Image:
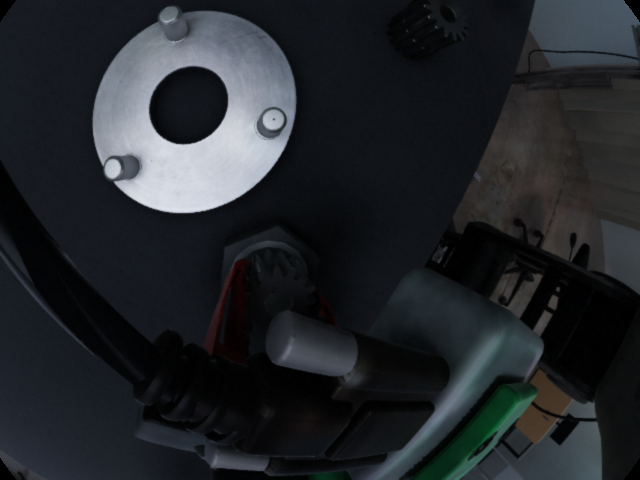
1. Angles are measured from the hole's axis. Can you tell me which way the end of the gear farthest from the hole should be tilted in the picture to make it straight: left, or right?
Left
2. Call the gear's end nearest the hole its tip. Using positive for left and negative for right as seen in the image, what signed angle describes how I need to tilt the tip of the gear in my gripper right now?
-3°
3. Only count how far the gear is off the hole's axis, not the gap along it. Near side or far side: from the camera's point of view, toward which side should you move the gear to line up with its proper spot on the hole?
Far side
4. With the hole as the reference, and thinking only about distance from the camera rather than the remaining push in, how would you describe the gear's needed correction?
Further from the camera
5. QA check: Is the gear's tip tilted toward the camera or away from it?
The tip is tilted 3° toward the camera.
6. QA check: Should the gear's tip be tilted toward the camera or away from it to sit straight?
The tip should be tilted 3° away from the camera.
